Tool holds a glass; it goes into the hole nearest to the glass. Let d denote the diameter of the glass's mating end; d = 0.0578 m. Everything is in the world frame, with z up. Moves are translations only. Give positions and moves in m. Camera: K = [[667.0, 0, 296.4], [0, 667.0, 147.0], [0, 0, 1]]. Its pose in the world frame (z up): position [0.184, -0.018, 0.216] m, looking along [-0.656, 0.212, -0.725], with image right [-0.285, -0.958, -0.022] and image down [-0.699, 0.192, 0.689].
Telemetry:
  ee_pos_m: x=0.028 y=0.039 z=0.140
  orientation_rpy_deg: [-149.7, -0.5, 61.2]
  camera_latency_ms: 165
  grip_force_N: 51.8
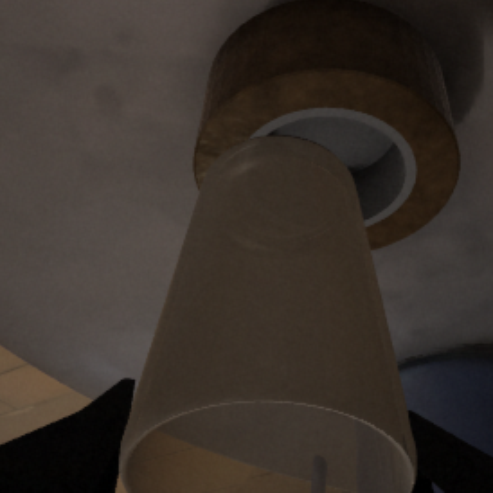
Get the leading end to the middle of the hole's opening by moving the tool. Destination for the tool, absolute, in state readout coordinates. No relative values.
x=0.018 y=0.025 z=0.126

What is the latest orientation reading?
[-149.7, -0.5, 61.2]
